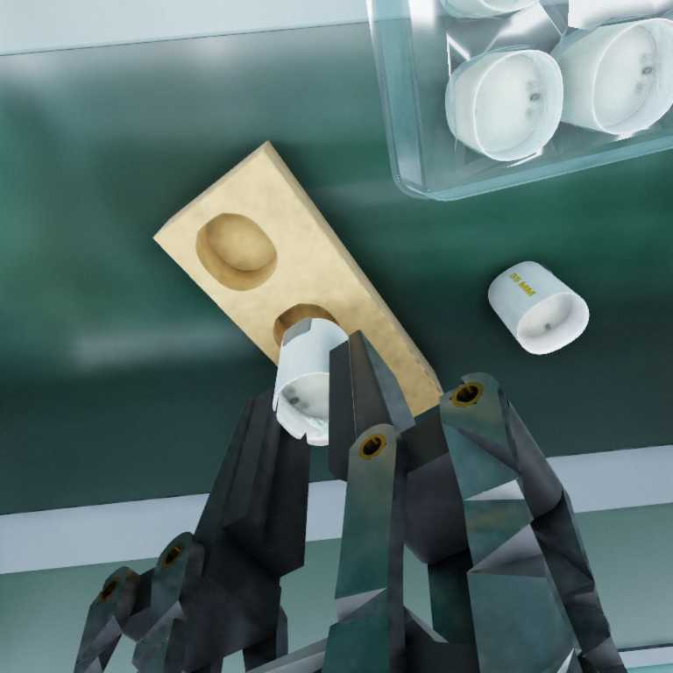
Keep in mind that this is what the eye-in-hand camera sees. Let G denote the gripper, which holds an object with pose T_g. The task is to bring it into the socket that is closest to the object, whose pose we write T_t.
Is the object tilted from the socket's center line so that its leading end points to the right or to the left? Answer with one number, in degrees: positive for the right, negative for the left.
1

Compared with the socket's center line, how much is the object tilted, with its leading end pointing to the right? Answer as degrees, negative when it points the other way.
1

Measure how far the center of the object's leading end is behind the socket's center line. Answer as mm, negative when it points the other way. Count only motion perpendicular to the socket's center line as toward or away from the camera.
-6.8

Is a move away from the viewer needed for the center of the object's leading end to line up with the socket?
yes

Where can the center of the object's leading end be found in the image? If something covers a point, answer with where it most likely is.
(318, 349)

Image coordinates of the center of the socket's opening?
(308, 335)

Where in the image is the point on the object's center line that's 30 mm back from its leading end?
(319, 399)

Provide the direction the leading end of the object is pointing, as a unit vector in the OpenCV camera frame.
[-0.05, -0.52, 0.86]

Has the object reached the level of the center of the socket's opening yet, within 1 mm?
no

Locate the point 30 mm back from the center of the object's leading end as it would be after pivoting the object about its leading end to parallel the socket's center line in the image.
(320, 400)

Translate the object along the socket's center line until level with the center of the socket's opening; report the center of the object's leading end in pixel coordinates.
(316, 321)
